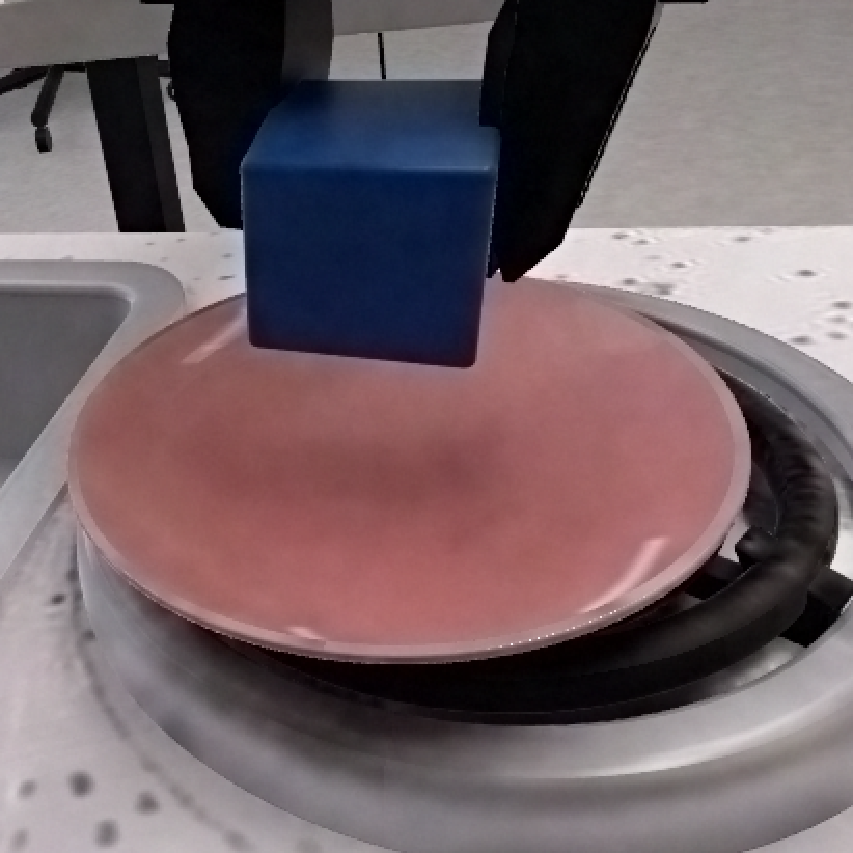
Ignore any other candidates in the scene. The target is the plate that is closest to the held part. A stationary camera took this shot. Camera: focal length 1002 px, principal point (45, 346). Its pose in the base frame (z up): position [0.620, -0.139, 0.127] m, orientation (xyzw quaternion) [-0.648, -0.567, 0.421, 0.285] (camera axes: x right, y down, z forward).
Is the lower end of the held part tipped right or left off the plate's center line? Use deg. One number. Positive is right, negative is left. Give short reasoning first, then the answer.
Lower end at (370, 304)
20 mm back along its center line: (375, 182)
If it were straight, that would be at (360, 179)
The difference has a component of 13.7 px right
At about 7.61 px/mm, that's 13.7 / 7.61 = 1.8 mm
Its tail end leans asin(1.8 / 20) = 5° that way, so its lower end points left
So: -5
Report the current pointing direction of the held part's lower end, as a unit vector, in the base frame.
[-0.08, -0.07, -0.99]
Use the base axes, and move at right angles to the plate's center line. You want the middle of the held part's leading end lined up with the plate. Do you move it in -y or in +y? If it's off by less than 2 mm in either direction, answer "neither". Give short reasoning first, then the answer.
Move right ≈ -1.0 mm, along [0.23, 0.97, 0.00]
Move away from the camera ≈ -0.9 mm, along [-0.97, 0.23, 0.00]
y: -1.0 × 0.97 + -0.9 × 0.23 = -1.2 mm
So: neither
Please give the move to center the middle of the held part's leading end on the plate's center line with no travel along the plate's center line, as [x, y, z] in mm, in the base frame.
[0.6, -1.2, 0.0]
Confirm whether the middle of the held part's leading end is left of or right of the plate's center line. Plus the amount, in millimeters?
1.0 mm right
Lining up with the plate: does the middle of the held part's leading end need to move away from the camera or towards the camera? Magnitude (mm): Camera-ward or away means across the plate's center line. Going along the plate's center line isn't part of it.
0.9 mm towards
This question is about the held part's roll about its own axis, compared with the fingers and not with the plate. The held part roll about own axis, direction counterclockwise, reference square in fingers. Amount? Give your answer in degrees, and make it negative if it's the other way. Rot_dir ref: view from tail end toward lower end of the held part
+9
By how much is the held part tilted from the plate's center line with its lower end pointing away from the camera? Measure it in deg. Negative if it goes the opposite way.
+4
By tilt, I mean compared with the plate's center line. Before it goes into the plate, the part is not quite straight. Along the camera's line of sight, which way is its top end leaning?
Toward the camera
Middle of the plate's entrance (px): (371, 412)
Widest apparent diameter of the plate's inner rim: 646 px
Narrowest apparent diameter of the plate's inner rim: 368 px
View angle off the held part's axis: 57°
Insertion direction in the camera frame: [0.22, 0.85, 0.48]
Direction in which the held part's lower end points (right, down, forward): [0.15, 0.82, 0.56]
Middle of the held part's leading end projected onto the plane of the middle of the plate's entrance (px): (378, 408)
